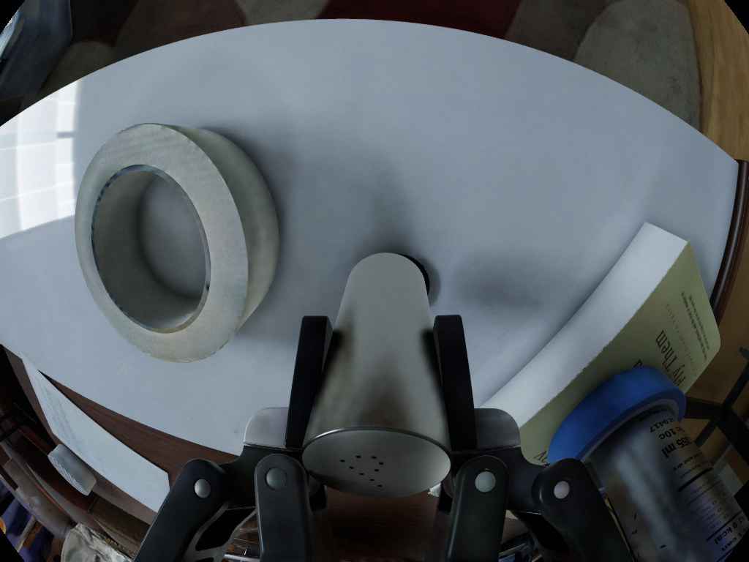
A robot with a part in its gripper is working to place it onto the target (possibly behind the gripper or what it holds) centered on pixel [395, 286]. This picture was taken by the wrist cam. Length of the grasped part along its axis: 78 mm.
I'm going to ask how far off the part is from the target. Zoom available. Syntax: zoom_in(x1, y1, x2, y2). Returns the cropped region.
zoom_in(150, 120, 580, 550)
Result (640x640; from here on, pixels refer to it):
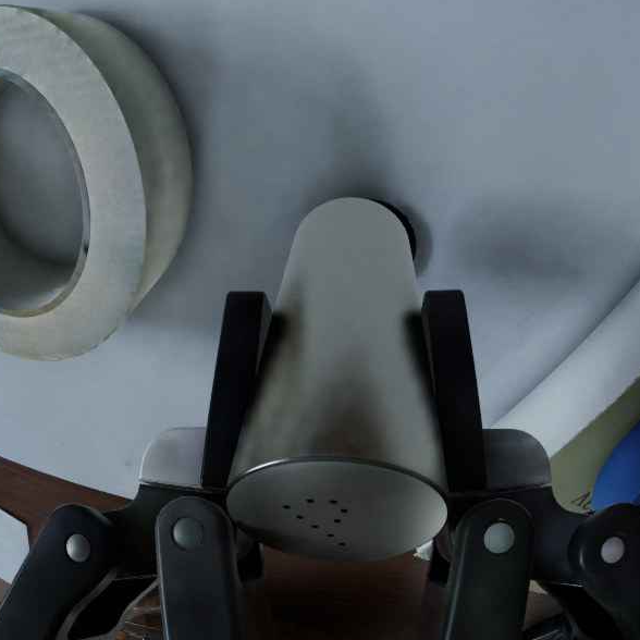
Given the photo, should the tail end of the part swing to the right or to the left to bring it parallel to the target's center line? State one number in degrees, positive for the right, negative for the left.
+1
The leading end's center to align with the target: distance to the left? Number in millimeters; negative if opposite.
-4.2
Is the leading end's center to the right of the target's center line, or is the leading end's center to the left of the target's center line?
left
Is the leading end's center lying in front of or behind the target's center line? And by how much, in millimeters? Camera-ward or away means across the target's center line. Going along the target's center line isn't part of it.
8.0 mm in front
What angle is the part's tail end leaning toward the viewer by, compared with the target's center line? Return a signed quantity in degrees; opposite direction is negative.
-7
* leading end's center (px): [351, 251]
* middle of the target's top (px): [365, 247]
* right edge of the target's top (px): [416, 247]
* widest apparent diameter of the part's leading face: 116 px
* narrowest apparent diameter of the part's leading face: 102 px
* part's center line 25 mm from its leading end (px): [348, 305]
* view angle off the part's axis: 29 degrees
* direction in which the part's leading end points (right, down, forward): [0.06, -0.46, 0.89]
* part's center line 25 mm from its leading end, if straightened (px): [350, 294]
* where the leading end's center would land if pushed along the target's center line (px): [352, 224]
